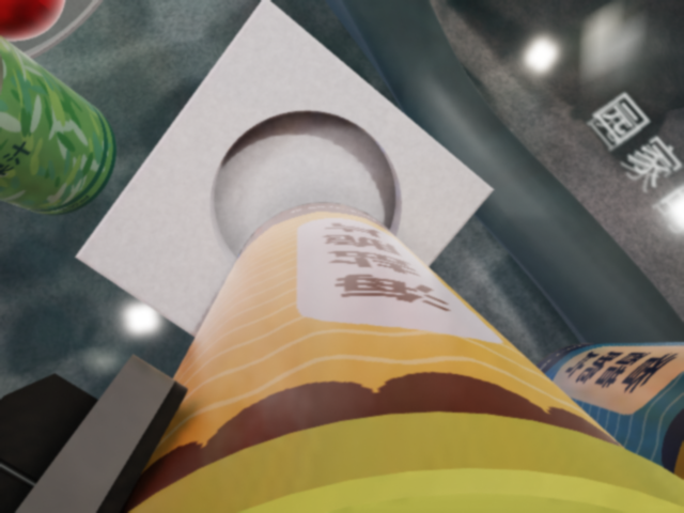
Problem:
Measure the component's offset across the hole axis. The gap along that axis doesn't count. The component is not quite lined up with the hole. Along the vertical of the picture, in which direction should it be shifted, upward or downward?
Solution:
Upward

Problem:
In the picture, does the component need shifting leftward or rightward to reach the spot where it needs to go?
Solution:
It needs shifting leftward.

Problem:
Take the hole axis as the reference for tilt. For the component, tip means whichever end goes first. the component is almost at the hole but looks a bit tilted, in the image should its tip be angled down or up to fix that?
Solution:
its tip should be angled up.

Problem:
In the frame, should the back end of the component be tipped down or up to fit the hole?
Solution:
down

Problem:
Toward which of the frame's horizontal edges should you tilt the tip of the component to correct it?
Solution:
Toward the top edge
